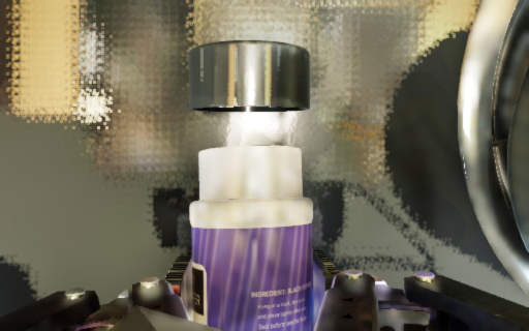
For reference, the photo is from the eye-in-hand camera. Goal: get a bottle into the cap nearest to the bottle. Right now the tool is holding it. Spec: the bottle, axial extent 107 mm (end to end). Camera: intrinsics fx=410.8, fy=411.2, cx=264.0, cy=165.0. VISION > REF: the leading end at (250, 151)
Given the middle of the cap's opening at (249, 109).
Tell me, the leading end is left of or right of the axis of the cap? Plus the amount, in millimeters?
0 mm
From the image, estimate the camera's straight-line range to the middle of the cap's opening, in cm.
15.3 cm
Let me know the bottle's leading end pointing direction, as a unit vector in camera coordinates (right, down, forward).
[-0.03, -1.00, 0.08]
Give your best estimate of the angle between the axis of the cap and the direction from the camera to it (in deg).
87°
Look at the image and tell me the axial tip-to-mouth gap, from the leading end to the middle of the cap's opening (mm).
16 mm
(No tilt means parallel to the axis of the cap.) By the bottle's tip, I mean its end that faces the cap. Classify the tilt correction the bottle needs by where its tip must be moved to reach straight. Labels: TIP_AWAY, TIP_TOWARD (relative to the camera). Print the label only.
TIP_TOWARD
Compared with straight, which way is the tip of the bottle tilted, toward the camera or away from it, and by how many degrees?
Away from the camera, 9°
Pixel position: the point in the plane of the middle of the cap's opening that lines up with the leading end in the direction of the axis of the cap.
(250, 109)
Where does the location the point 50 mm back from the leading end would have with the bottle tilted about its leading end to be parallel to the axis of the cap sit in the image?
(250, 280)
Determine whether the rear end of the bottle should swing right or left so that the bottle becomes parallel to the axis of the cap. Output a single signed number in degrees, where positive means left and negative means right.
1
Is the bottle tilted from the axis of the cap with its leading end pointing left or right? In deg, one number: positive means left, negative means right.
1
